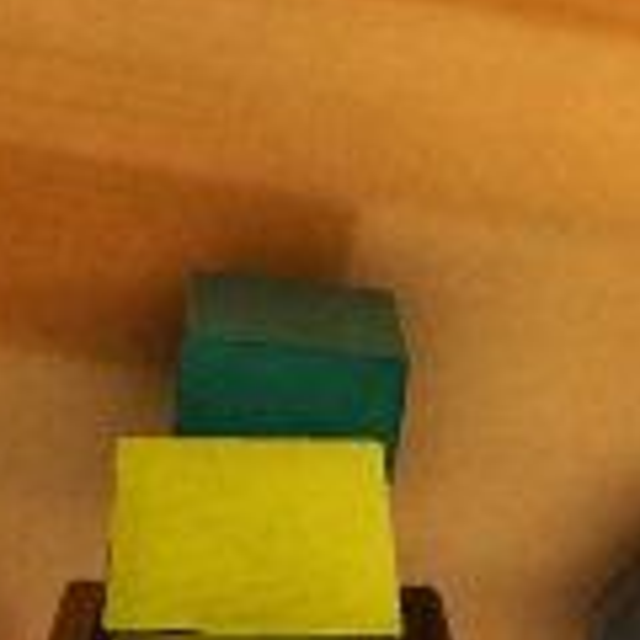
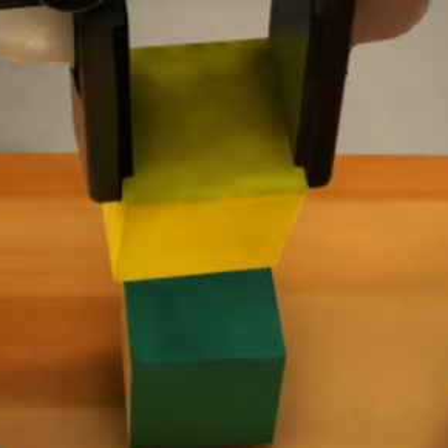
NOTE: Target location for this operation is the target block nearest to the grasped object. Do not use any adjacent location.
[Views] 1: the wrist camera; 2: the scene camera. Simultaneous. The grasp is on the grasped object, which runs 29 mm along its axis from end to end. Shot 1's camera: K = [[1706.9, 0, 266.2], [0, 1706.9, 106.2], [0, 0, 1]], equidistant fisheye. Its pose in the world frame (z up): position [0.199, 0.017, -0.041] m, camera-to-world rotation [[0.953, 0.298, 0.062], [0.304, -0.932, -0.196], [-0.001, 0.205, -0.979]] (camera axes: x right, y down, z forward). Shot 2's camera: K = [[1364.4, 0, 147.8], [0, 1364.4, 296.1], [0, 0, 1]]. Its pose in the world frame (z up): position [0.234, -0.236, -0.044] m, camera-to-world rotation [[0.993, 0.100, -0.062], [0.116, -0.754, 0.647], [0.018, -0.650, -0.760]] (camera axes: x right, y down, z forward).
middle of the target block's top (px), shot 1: (283, 453)
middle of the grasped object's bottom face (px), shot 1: (247, 531)
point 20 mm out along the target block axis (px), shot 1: (284, 521)
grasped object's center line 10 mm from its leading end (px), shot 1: (247, 593)
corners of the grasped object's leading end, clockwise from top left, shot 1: (117, 434), (382, 437), (365, 617), (123, 615)
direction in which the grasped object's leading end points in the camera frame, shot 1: [-0.02, -0.49, 0.87]
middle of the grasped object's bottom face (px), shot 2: (182, 202)
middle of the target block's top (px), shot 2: (201, 300)
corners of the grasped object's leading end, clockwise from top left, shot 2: (91, 139), (247, 125), (276, 267), (113, 284)
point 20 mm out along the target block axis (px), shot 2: (206, 228)
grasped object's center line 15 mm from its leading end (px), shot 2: (193, 161)
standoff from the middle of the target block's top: 26.0 mm
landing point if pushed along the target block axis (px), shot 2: (177, 297)
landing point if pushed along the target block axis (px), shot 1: (249, 442)

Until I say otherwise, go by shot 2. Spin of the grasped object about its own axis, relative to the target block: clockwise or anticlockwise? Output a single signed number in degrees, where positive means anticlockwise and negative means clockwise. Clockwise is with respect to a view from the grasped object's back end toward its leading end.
5

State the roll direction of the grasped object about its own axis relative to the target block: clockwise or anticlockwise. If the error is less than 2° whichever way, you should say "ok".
anticlockwise

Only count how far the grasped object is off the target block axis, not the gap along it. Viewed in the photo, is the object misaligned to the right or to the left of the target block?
Left

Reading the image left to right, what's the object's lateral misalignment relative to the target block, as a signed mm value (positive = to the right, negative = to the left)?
-4.6 mm

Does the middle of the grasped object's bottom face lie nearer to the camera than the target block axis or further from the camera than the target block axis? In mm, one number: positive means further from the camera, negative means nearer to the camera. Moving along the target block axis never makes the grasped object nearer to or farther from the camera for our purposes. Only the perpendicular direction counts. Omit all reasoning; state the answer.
0.4

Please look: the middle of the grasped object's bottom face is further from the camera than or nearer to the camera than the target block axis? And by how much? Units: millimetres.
0.4 mm further

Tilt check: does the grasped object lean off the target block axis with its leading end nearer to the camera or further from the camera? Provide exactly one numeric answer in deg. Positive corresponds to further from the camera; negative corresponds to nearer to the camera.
17

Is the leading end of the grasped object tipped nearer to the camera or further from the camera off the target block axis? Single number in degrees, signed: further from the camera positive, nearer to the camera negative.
17

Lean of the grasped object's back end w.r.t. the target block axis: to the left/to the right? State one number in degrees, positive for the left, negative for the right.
-6

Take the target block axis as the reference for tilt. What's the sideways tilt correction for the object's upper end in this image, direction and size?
Left, 6°
